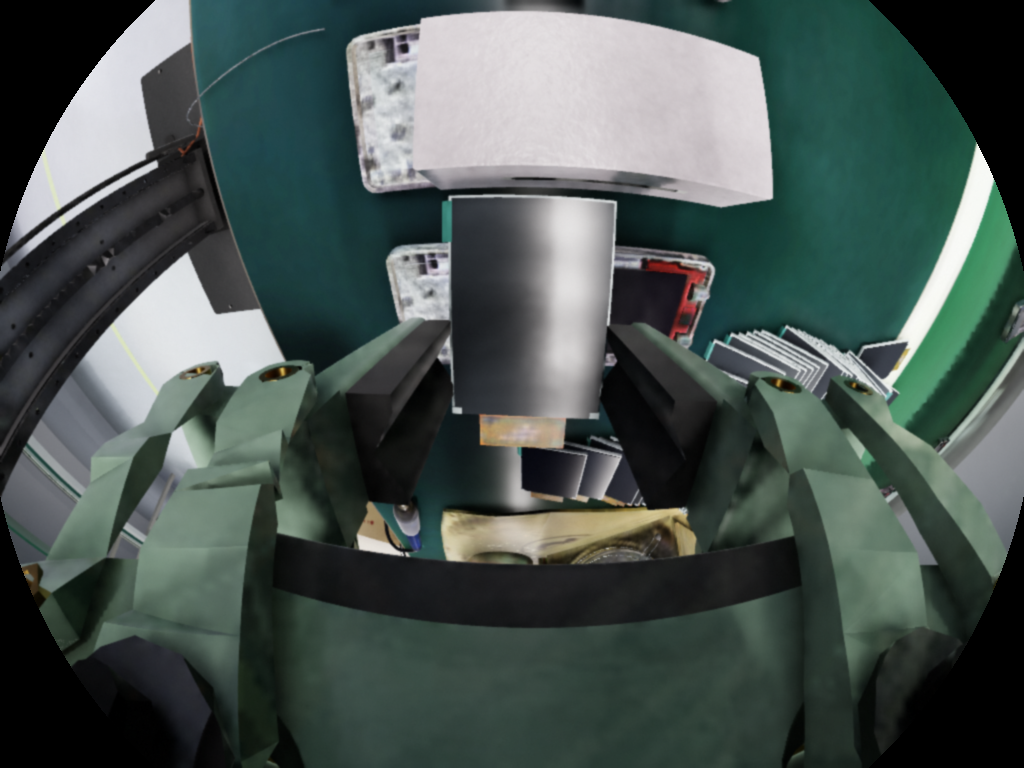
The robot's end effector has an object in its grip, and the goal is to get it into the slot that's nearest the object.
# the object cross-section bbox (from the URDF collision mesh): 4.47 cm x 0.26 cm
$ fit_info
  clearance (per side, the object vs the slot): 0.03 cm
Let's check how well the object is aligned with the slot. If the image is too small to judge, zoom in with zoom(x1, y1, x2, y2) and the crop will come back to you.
zoom(240, 0, 820, 580)
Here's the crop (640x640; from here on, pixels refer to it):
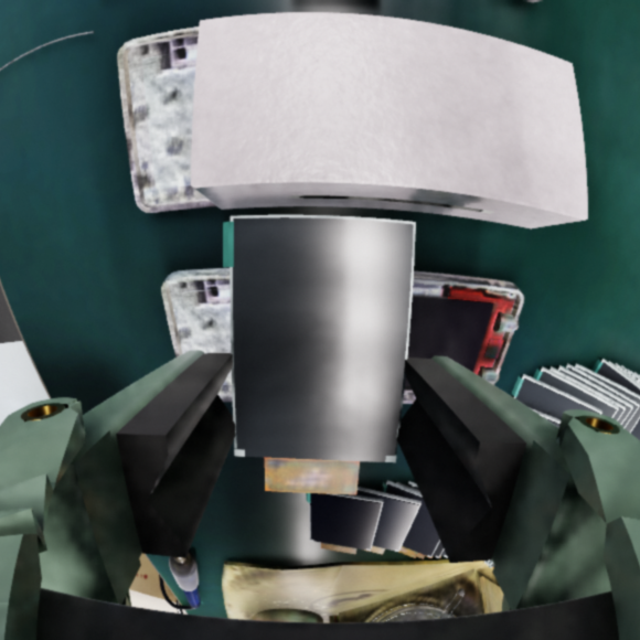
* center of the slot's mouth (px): [394, 200]
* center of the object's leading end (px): [318, 214]
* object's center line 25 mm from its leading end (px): [317, 320]
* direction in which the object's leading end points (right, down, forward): [0.01, -0.93, -0.36]
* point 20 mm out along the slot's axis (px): [393, 281]
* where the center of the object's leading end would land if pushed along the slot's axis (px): [318, 195]
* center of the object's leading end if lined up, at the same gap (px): [394, 219]
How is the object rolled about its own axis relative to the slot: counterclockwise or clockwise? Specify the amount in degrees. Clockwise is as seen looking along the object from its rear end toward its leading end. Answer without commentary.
counterclockwise, 2 degrees
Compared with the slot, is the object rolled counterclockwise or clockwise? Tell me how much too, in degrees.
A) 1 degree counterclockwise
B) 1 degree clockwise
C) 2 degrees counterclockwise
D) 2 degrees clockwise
C
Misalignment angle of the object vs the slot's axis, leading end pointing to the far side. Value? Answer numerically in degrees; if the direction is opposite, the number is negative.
-1
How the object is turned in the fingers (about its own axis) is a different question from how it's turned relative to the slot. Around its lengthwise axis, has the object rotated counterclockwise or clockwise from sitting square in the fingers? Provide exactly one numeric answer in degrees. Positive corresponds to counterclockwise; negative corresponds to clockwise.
2
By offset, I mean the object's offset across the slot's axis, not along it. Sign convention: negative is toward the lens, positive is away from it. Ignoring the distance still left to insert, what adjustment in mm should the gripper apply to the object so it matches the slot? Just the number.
4
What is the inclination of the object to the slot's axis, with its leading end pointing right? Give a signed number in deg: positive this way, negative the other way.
1
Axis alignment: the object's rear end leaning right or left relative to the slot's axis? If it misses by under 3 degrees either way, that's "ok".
ok
